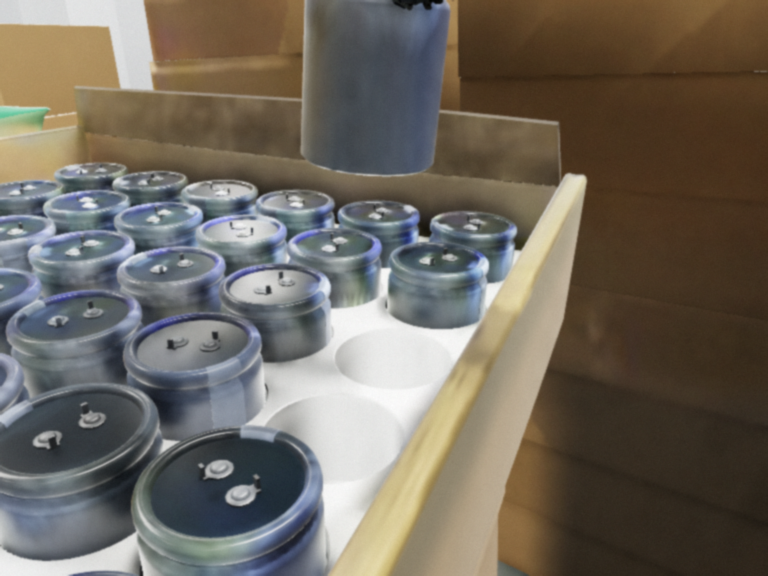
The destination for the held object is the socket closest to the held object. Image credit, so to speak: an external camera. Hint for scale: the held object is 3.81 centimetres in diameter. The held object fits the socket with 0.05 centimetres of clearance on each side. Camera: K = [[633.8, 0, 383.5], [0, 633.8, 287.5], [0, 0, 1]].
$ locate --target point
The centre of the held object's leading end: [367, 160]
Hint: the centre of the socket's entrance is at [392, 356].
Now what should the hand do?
Swing the held object's top 4° to the left, pivoting on its lower end. Shift the held object 9.1 mm to the right and 3.6 mm away from the viewer. Then push it straight in.
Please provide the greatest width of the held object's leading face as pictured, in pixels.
132
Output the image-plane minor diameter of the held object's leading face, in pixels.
30
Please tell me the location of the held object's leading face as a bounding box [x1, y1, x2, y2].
[301, 146, 432, 177]
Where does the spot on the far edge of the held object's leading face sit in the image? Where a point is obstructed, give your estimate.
[368, 146]
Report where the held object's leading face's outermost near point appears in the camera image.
[365, 176]
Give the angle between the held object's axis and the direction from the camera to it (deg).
77
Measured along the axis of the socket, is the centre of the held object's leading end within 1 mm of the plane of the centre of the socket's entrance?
No
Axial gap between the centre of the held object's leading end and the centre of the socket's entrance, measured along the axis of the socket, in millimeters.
67.4 mm
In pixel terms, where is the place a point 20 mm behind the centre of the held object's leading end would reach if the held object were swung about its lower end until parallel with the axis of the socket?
[367, 88]
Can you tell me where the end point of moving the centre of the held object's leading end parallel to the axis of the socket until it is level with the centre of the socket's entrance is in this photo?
[365, 361]
